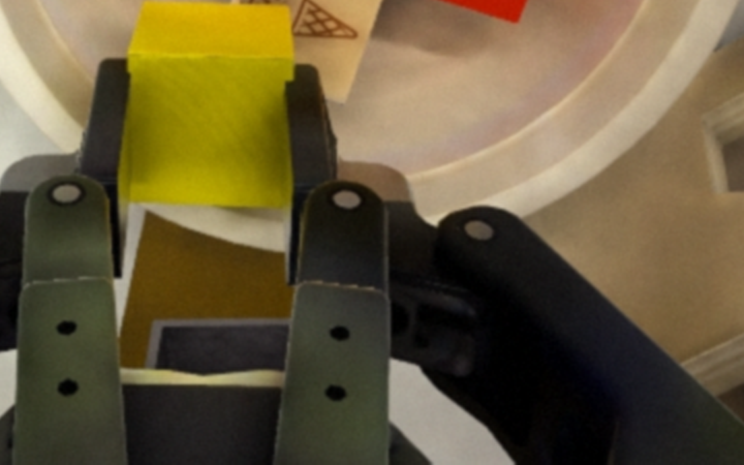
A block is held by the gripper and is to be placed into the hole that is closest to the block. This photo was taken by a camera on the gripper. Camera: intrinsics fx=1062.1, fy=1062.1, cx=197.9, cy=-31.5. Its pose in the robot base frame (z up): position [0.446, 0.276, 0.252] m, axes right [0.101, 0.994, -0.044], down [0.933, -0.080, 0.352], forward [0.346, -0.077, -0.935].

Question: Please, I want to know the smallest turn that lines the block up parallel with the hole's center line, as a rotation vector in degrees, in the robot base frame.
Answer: [0, 4, 5]

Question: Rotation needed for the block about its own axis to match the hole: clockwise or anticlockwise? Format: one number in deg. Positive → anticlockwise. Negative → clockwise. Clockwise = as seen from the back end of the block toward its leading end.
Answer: -1.5
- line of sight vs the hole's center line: 48.6°

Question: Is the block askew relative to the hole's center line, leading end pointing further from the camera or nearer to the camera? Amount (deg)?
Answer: nearer, 3.4°

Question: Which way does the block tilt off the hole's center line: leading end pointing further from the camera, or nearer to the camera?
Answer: nearer
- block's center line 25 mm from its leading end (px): (212, 51)
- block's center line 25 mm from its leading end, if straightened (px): (200, 55)
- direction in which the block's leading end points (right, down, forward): [-0.02, 0.96, 0.29]
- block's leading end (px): (210, 168)

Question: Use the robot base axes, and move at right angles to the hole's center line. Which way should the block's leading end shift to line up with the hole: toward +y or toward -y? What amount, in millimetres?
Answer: +y, 0.6 mm

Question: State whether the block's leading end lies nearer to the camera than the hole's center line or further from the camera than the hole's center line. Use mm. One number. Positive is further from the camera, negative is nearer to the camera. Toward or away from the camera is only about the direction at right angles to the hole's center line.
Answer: 4.1

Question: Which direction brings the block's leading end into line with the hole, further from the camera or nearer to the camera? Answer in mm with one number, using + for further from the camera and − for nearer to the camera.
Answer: -4.1
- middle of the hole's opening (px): (228, 375)

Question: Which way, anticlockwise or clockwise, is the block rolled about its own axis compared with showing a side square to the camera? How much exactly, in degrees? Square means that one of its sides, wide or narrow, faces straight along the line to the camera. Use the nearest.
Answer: clockwise, 1.5°

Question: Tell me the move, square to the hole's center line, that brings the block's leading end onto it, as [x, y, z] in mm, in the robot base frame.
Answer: [0.0, 0.6, 4.1]

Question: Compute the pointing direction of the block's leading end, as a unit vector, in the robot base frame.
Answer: [0.99, -0.12, 0.07]

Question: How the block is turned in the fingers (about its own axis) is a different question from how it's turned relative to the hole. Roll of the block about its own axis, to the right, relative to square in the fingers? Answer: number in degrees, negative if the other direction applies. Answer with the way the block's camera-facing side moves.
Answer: -1.5
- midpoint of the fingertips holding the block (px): (209, 107)
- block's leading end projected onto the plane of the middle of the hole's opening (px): (226, 362)

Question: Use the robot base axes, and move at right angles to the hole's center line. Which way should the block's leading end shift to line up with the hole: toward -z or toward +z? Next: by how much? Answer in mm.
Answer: +z, 4.1 mm
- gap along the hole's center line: 47.9 mm
